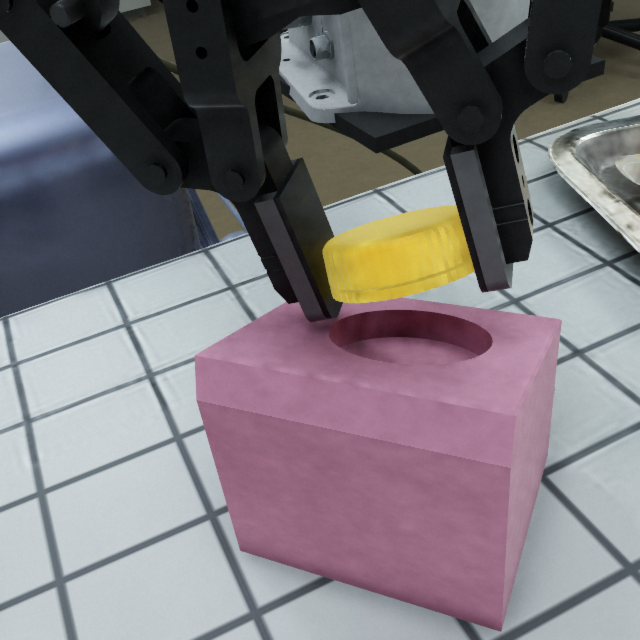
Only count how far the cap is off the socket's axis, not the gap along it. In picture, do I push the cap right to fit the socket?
Yes

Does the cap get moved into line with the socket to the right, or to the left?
right

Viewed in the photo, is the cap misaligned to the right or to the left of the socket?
Left

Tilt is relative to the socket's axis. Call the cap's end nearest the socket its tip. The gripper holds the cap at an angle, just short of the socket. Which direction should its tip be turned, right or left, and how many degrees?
Left, 16.5 degrees

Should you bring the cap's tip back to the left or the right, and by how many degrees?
The left, 16.5°

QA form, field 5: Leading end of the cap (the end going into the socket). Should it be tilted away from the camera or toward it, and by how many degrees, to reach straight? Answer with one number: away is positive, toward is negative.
2.3°

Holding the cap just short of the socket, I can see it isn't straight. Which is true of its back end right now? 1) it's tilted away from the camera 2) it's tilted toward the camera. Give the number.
1

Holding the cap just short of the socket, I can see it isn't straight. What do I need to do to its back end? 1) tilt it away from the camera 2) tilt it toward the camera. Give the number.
2
